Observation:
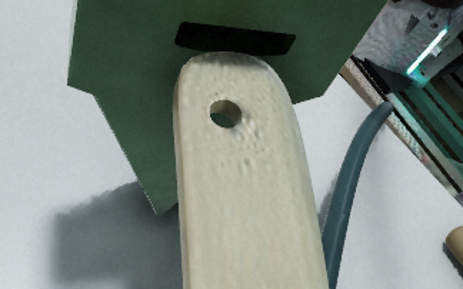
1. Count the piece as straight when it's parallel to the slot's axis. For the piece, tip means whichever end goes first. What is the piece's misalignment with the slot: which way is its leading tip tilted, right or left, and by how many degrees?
Right, 4 degrees
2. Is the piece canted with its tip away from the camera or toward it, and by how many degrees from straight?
Tip toward the camera, 4°
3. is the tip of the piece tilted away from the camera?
no
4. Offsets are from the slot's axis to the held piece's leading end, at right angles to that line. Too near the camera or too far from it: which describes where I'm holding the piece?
Too far from it.
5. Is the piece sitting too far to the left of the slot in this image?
Yes
